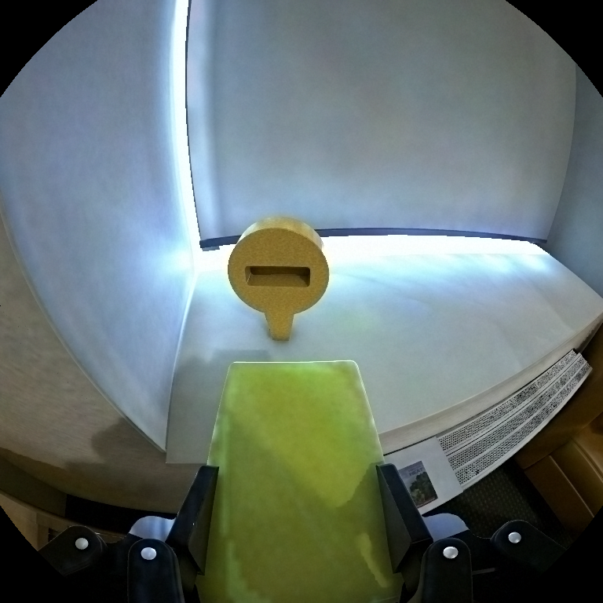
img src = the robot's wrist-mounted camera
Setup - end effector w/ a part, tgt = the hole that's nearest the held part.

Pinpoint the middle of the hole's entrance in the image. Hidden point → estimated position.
[277, 276]

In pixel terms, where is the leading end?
[293, 373]

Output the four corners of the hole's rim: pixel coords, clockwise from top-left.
[244, 265], [310, 267], [309, 287], [246, 285]

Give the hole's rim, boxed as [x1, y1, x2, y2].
[244, 265, 310, 287]

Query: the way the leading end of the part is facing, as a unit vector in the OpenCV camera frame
[-0.04, -0.49, 0.87]

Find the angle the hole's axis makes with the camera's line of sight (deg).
32°

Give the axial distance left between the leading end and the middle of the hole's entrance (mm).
143.8 mm

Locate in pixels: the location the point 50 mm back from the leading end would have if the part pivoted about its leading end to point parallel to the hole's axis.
[287, 463]

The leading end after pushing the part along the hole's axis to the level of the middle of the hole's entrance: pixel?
[301, 253]

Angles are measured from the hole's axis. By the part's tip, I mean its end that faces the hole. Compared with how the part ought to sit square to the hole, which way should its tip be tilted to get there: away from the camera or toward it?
Toward it

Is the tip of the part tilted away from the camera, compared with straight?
Yes

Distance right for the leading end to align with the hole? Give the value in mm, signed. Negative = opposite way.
-21.0

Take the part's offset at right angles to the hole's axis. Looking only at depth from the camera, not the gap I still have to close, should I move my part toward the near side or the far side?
Toward the far side.

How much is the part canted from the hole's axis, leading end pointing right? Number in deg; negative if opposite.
-3

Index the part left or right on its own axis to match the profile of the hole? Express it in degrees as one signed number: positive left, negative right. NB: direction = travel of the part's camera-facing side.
0
